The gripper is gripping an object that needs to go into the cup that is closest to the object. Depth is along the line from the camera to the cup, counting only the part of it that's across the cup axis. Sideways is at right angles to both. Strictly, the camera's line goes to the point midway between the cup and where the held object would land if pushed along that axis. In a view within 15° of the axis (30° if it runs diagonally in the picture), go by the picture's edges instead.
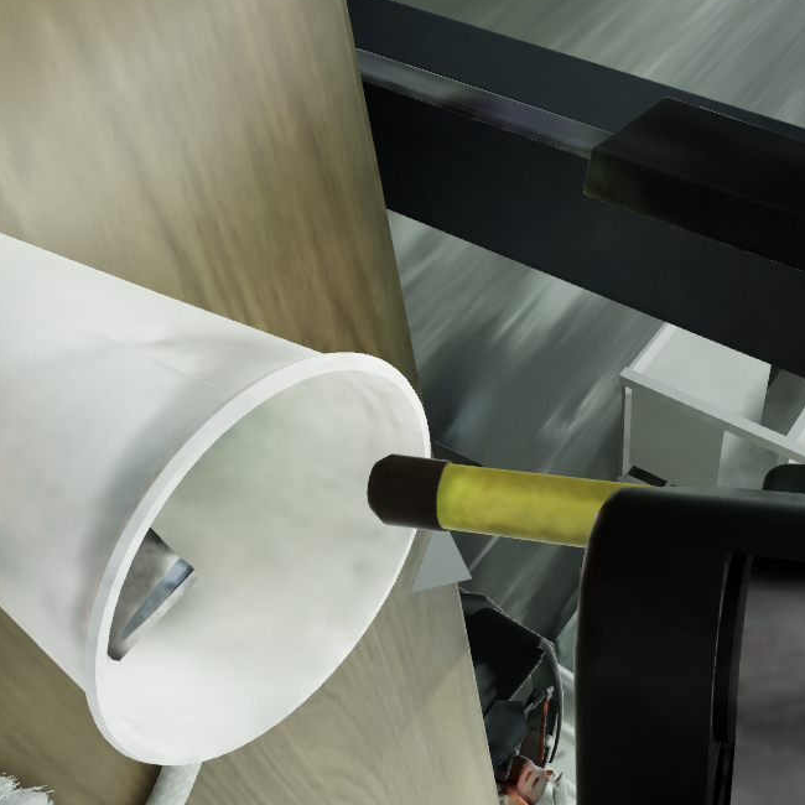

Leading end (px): (376, 489)
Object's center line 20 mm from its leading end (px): (485, 505)
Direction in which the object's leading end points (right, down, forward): [-0.96, -0.12, 0.25]
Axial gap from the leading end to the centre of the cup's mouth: 17.6 mm
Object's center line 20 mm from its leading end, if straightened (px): (470, 539)
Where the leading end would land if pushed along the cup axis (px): (300, 448)
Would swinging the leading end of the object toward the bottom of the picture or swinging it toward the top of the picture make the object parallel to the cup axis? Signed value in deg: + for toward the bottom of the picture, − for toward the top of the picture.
-18
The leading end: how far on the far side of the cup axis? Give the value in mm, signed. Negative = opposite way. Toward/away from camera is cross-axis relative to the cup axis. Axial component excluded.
-17.7
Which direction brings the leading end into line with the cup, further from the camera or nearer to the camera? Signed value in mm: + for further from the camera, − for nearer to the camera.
17.7
